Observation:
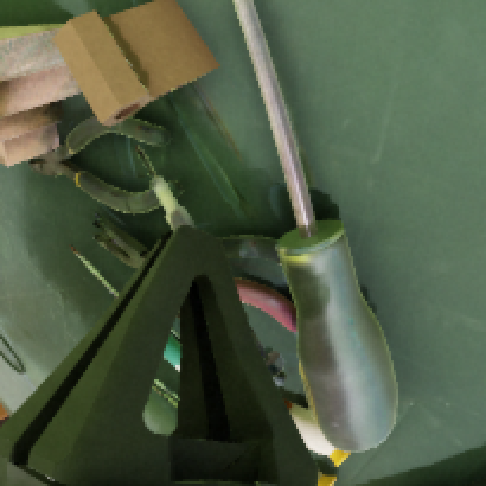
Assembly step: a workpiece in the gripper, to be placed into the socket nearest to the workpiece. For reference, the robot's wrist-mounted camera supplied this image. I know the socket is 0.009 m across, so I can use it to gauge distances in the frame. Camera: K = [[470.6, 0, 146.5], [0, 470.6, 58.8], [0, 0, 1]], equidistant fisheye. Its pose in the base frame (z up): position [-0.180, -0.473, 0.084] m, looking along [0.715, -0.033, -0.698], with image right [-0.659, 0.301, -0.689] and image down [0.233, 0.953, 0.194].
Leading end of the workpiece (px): [136, 145]
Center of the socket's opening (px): [127, 111]
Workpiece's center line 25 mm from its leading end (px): [177, 217]
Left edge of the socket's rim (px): [114, 119]
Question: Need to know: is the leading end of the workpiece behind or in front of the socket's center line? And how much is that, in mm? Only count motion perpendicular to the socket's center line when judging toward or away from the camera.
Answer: Unclear from this view: somewhere between 2 mm in front and 12 mm behind. I'd look again from closer, or from another side.
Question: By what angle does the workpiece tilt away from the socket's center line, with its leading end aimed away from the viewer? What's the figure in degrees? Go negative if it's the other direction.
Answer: 0
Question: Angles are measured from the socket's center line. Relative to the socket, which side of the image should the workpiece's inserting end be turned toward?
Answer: Left
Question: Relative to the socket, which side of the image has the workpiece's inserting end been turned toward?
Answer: Right
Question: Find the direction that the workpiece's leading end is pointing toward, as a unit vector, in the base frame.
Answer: [0.34, -0.94, -0.03]
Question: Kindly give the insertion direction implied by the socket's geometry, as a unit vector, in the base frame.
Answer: [0.36, -0.93, 0.00]
